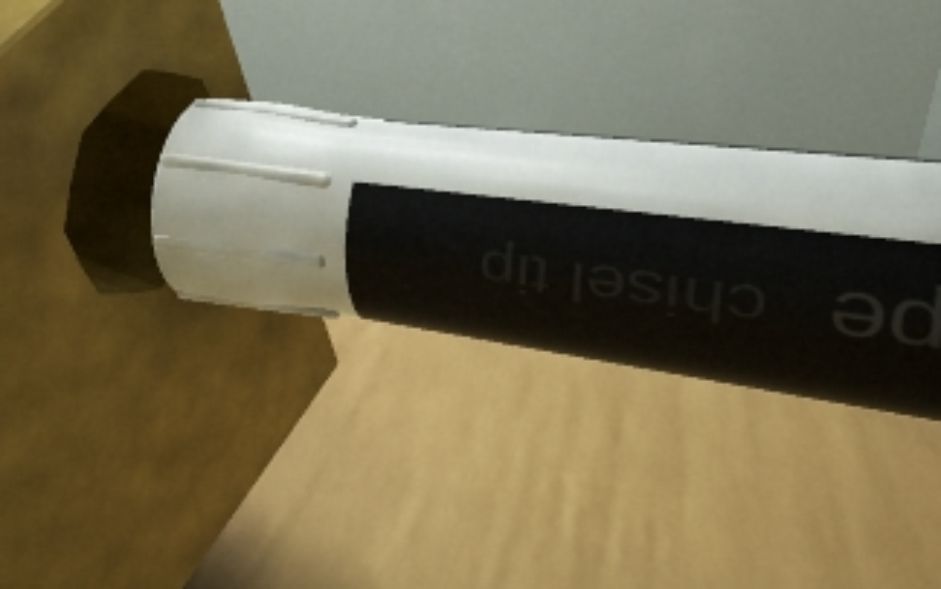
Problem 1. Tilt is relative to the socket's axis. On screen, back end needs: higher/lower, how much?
Lower, 9°
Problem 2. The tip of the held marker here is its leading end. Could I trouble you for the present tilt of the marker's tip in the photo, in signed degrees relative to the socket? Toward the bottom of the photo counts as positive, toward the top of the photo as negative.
+9°
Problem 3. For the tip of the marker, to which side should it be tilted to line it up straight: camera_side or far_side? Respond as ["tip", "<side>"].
["tip", "far_side"]
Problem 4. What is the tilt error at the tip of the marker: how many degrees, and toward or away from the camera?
8° toward the camera
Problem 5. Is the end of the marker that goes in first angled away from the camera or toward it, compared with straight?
toward
